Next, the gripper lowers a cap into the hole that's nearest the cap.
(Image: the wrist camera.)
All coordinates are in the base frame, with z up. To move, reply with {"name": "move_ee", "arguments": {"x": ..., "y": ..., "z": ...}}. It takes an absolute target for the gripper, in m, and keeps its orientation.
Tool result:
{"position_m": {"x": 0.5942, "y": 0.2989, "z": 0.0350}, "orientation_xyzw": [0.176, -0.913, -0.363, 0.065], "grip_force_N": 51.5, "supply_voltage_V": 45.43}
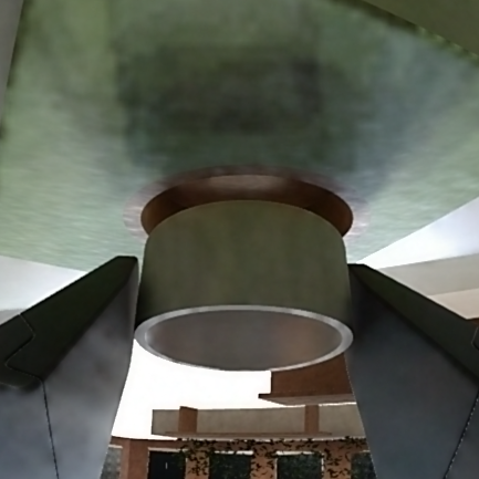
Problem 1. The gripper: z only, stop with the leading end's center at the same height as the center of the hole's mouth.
{"name": "move_ee", "arguments": {"x": 0.5942, "y": 0.2989, "z": 0.0310}}

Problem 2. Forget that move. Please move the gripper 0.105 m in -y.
{"name": "move_ee", "arguments": {"x": 0.5942, "y": 0.1939, "z": 0.0350}}
